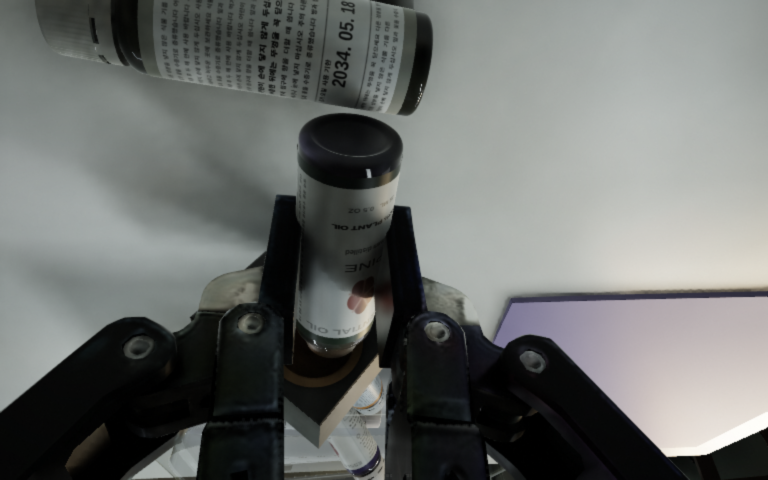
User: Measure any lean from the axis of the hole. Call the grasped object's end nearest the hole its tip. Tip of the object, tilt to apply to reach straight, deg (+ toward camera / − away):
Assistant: -15°
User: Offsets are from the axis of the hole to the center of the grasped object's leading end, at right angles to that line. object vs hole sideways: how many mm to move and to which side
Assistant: 5 mm, left
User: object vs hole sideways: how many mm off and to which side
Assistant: 5 mm, right
